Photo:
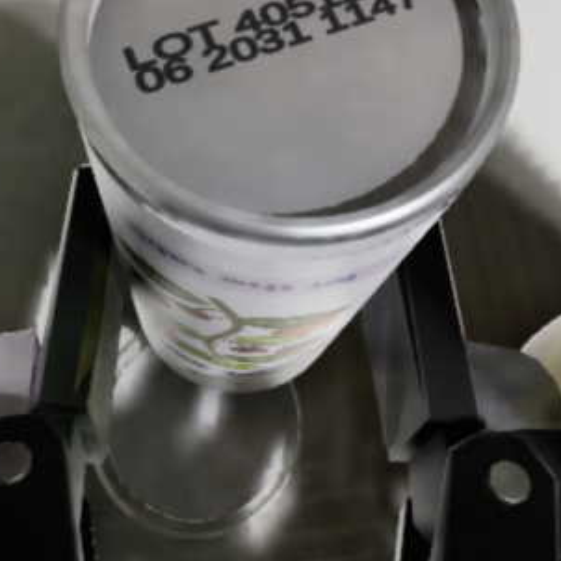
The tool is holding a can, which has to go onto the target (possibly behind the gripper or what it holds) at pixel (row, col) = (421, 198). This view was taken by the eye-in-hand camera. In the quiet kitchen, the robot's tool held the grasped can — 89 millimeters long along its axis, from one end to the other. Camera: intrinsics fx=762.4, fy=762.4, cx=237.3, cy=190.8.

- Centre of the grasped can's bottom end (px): (238, 287)
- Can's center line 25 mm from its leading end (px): (246, 248)
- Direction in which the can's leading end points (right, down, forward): [-0.05, 0.37, 0.93]
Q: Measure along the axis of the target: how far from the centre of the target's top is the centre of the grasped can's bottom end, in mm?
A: Hard to tell when looking along the axis: roughly 0 to 12 mm. A look from the side would help.
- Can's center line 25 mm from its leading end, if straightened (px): (263, 251)
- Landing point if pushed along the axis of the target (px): (236, 290)
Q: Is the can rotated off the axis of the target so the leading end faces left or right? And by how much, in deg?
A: 6.3° right
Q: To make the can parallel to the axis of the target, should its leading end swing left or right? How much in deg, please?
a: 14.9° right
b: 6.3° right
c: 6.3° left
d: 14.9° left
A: c
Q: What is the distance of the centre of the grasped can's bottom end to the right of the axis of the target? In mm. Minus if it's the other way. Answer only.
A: 7.2
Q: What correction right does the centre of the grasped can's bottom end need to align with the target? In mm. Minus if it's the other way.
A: -7.2
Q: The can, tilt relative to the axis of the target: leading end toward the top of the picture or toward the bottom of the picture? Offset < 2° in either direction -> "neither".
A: neither
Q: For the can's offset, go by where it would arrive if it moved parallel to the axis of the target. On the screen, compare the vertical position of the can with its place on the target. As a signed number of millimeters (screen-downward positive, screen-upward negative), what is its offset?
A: -25.3 mm
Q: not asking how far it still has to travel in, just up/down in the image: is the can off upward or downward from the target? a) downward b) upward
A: b
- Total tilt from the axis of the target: 6.3°
